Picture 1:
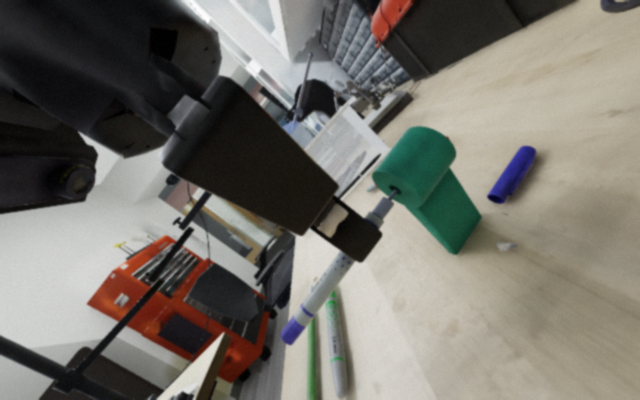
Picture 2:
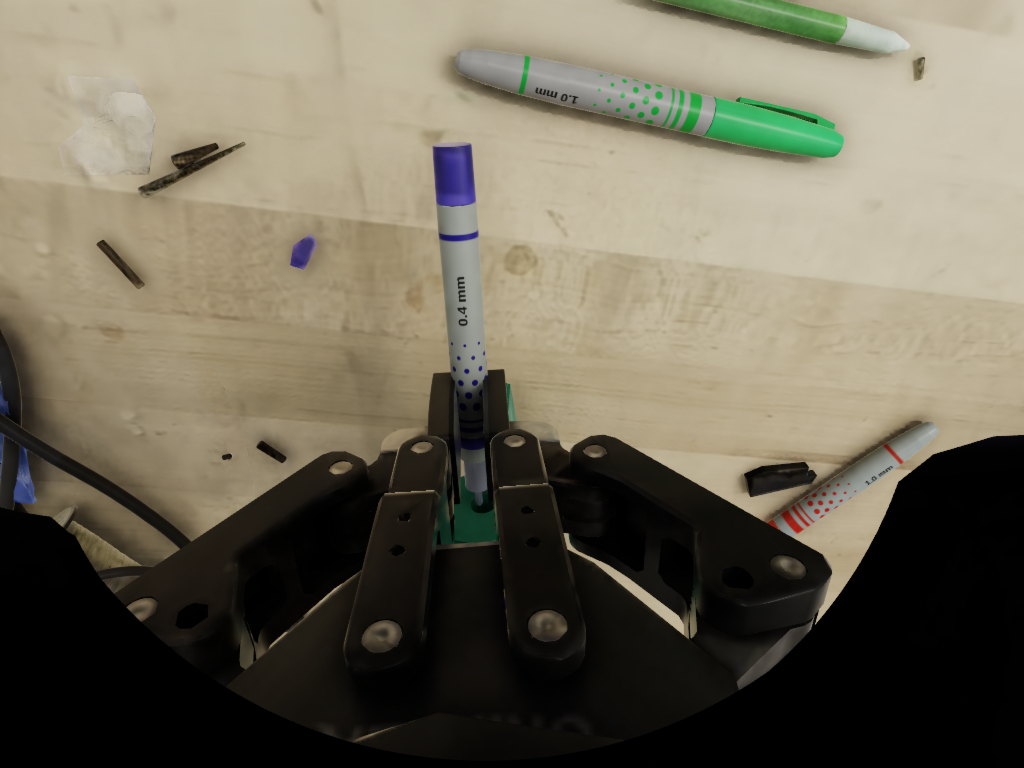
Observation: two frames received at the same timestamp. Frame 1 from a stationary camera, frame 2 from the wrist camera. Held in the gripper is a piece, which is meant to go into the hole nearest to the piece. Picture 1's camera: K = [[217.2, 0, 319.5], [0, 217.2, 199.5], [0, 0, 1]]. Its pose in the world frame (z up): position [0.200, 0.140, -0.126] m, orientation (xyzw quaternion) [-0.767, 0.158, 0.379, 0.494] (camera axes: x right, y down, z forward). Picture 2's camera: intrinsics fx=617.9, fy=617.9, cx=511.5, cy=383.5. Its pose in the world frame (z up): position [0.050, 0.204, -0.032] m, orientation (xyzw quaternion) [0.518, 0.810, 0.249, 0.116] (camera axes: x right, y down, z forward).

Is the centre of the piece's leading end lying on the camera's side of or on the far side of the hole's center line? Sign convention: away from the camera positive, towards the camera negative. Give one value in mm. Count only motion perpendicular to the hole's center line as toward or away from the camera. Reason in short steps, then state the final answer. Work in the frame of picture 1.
Picture 1: leading end at (396, 189), hole at (395, 190)
Picture 2: leading end at (479, 504), hole at (483, 503)
Let g be the gap along the axis, d the offset away from picture 1's camera, and s the offset to the right in picture 1
s ≈ 0.5 mm
In picture 1 it looks -0.5 mm out along the axis: 0.93 g + 0.37 d = -0.5
In picture 2 it looks -1.5 mm across the axis (right is positive): 0.94 d - 0.35 s = -1.5
Solving: g = 0.0 mm, d = -1.4 mm
So: -1.4
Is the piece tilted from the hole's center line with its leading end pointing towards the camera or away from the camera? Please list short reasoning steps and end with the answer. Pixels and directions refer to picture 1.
If it were straight, the piece would be seen about 68° from end-on
It's seen about 76° from end-on
Its back end leans 76 - 68 = 8° away from the camera, so its leading end points towards the camera
So: towards
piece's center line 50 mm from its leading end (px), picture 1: (348, 255)
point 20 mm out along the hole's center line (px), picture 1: (376, 215)
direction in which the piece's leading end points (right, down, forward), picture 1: [0.60, -0.80, 0.01]
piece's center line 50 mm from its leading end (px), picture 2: (469, 370)
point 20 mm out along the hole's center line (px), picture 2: (473, 457)
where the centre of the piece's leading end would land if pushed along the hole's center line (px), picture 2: (479, 504)
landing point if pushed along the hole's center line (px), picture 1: (396, 189)
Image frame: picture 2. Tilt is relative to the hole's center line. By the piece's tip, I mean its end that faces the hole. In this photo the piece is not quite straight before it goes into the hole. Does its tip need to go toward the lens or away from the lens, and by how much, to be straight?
Away from the lens, 3°
